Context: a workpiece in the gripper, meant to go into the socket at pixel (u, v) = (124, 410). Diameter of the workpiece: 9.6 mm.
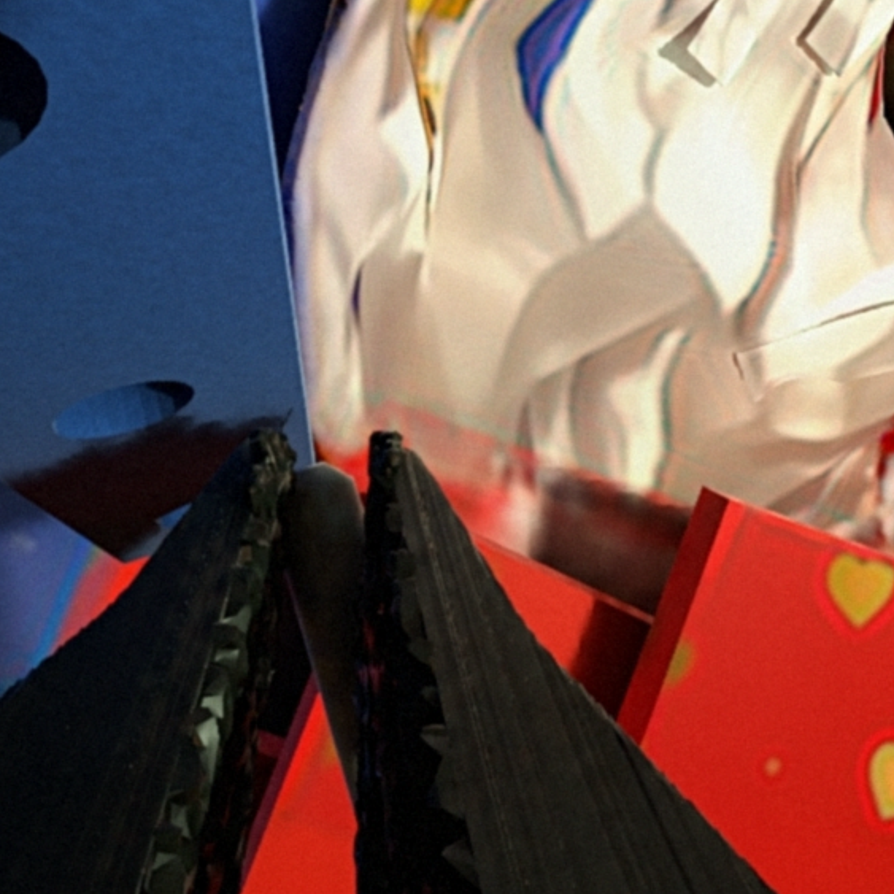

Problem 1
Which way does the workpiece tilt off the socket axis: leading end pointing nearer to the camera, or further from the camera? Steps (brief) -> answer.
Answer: If it were straight, the workpiece would be seen about 78° from end-on
It's seen about 95° from end-on
Its tail end leans 95 - 78 = 17° further from the camera, so its leading end points nearer to the camera
Final answer: nearer
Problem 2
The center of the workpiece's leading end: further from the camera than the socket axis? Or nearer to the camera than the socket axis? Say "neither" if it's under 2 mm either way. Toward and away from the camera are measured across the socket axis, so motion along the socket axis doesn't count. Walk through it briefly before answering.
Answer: Leading end at (303, 469), socket at (124, 410)
Gap along the axis ≈ 6.4 mm
Pushed straight in, it lands at (286, 412)
Its miss has a component of 47.2 px further from the camera
Scale that way ≈ 2.95 px/mm
Offset = 47.2 / 2.95 = 16.0 mm
Final answer: further
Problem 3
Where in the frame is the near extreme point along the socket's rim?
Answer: (113, 388)
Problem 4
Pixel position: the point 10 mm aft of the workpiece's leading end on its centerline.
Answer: (331, 563)
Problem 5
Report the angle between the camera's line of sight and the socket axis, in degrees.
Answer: 72°
